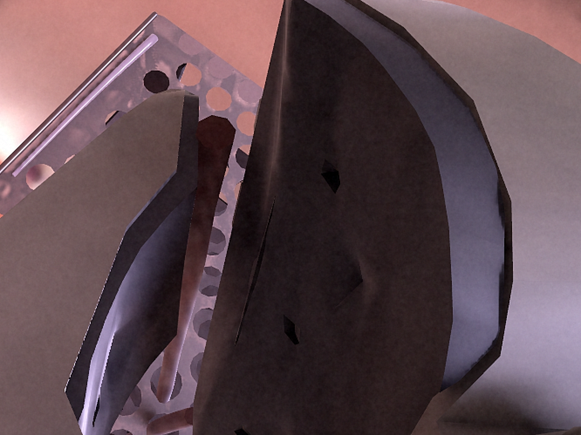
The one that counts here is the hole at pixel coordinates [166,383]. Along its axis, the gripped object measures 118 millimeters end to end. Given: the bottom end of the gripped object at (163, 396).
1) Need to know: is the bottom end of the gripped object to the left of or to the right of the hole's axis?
left
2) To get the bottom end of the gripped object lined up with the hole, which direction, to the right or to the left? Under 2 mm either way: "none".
right
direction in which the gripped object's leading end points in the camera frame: [-0.04, 0.55, 0.83]
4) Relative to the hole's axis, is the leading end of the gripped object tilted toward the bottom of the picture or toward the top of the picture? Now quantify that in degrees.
7° down
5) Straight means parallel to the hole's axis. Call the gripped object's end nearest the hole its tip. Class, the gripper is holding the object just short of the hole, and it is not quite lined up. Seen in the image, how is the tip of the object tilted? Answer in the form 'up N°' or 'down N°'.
down 7°
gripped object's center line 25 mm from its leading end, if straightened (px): (183, 387)
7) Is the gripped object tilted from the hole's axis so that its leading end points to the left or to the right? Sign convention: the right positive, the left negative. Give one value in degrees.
7
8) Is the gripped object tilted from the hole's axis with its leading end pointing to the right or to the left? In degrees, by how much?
7° right
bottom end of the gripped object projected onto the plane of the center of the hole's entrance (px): (155, 399)
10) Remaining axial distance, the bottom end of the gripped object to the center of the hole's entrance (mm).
Can't tell exactly when looking along the axis: about 7 to 26 mm. A look from the side would settle it.
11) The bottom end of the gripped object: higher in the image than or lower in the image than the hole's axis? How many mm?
3.7 mm lower
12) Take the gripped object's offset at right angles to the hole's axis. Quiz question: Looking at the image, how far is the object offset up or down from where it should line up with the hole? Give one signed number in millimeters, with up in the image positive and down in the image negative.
-3.7 mm
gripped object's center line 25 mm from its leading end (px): (168, 371)
